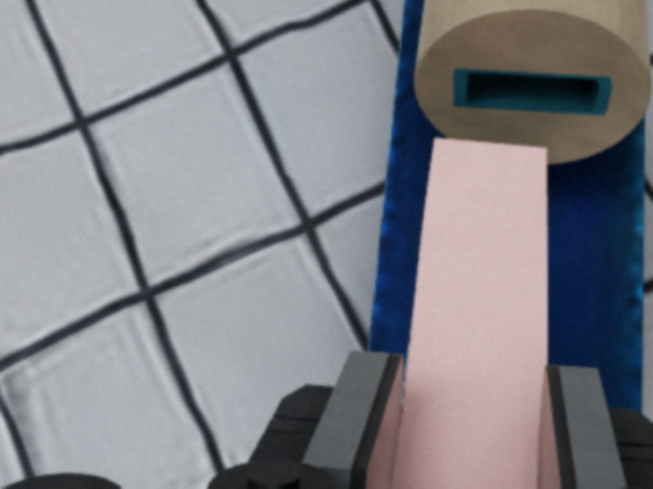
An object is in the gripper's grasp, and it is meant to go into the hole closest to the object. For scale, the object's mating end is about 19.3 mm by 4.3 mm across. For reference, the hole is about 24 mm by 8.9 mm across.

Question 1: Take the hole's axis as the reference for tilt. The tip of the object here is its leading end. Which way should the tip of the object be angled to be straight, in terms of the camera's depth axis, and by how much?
Toward the camera, 4°
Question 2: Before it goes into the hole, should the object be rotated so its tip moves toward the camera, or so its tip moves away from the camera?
It should be rotated so its tip moves toward the camera.
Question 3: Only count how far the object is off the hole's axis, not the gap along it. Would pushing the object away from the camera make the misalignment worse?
No
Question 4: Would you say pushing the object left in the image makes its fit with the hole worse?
Yes
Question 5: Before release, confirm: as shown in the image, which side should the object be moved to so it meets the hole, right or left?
Right
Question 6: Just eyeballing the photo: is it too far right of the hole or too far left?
It's too far left.
